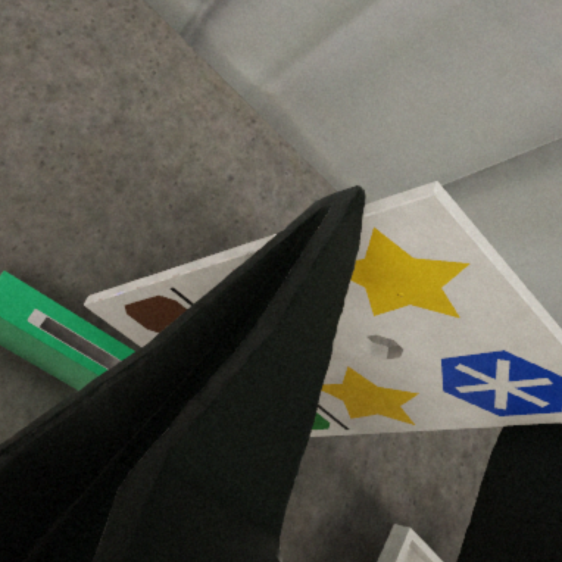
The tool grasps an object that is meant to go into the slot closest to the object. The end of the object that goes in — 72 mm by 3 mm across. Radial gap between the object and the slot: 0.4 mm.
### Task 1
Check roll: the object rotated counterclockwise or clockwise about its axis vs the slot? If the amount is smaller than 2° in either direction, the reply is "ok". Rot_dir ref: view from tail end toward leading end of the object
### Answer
ok

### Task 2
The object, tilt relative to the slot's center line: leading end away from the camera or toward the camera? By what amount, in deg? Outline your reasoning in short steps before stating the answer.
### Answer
Leading end at (185, 373)
50 mm back along its center line: (319, 351)
If it were straight, that would be at (273, 359)
The difference has a component of 50.7 px away from the camera
At about 3.83 px/mm, that's 50.7 / 3.83 = 13.2 mm
Its tail end leans asin(13.2 / 50) = 15° that way, so its leading end points toward the camera
So: Toward, 15°

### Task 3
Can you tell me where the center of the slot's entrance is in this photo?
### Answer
(140, 380)

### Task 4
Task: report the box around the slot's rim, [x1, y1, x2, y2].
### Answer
[39, 316, 231, 439]

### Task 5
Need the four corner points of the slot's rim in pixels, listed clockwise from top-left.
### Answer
(46, 316), (231, 428), (226, 439), (39, 327)

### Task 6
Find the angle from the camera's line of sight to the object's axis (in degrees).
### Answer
37°

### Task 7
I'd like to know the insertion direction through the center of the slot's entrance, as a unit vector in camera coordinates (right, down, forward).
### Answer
[-0.54, 0.37, 0.75]

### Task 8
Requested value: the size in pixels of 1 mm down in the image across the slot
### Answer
3.3
